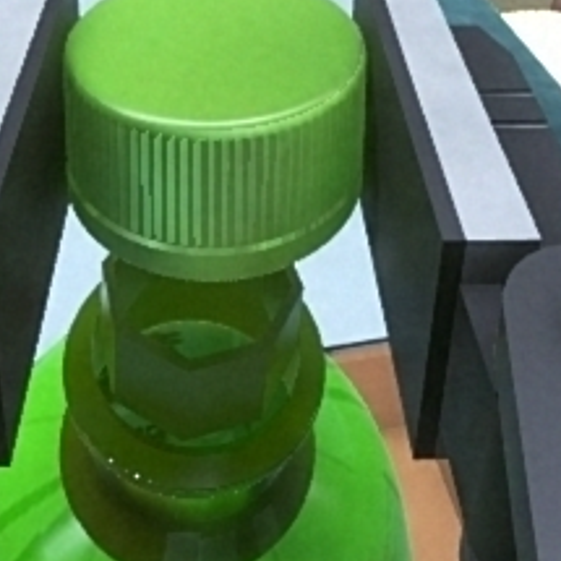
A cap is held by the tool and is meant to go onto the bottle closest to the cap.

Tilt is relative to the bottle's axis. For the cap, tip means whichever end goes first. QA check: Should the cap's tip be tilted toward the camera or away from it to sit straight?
The tip should be tilted 4.6° away from the camera.
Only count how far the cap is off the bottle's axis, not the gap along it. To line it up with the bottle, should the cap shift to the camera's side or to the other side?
the other side
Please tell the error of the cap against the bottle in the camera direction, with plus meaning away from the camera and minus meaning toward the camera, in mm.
-7 mm
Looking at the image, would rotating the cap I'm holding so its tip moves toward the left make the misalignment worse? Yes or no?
No
